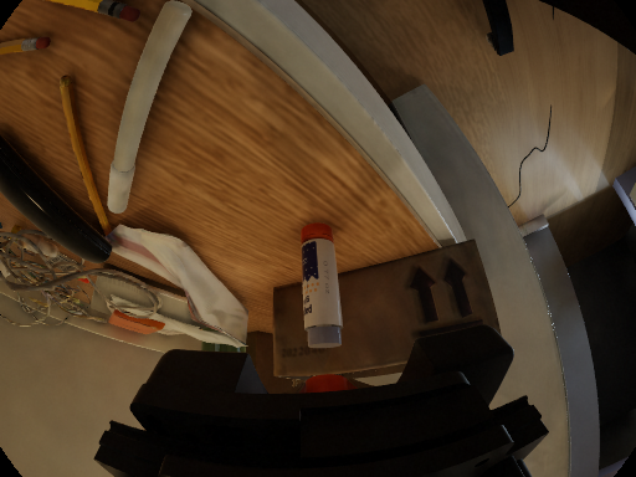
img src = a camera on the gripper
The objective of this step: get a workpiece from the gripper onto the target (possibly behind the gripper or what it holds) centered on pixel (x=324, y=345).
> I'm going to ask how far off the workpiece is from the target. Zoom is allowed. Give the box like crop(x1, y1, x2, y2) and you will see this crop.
crop(260, 310, 390, 440)
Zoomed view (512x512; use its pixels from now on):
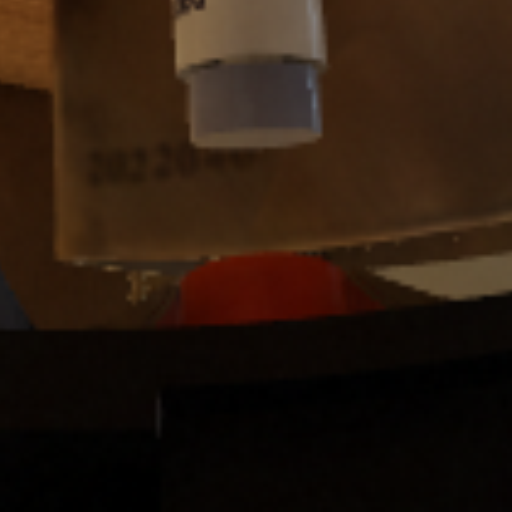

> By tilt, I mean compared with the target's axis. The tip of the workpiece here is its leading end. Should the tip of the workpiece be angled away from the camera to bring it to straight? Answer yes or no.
no

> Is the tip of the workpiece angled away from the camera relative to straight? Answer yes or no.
yes

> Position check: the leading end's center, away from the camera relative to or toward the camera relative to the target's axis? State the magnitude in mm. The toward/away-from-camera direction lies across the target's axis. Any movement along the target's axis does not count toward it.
Unclear from this view: somewhere between 10 mm toward and 13 mm away. A closer look or another angle would help.

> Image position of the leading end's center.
[262, 287]

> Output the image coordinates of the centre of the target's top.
[256, 139]

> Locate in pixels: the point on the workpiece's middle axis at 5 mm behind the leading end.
[264, 315]

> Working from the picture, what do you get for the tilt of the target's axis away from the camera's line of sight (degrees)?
81.3 deg

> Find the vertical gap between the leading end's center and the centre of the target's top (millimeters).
25 mm

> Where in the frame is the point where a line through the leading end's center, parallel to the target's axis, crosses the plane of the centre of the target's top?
[254, 138]
